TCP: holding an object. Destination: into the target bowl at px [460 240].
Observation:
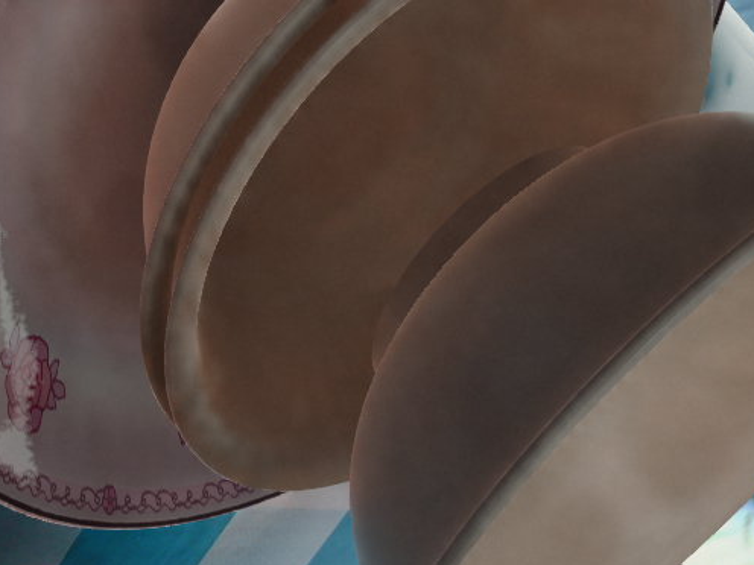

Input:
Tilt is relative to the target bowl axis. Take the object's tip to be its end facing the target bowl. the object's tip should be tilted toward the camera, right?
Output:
no
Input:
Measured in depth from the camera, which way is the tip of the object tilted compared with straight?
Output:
Toward the camera
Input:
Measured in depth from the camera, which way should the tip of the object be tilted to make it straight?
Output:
Away from the camera
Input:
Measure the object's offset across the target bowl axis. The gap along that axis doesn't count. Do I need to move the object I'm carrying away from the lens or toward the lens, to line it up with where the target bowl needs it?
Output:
I need to move it away from the lens.
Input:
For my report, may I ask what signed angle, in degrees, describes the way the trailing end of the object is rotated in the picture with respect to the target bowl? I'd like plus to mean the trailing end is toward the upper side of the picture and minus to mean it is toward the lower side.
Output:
-2°
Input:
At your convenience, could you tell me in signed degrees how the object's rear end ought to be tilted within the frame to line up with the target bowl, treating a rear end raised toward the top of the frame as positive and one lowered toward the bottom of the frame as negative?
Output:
+2°
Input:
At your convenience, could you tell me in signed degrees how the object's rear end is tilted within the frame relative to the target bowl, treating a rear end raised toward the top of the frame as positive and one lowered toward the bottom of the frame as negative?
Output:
-2°
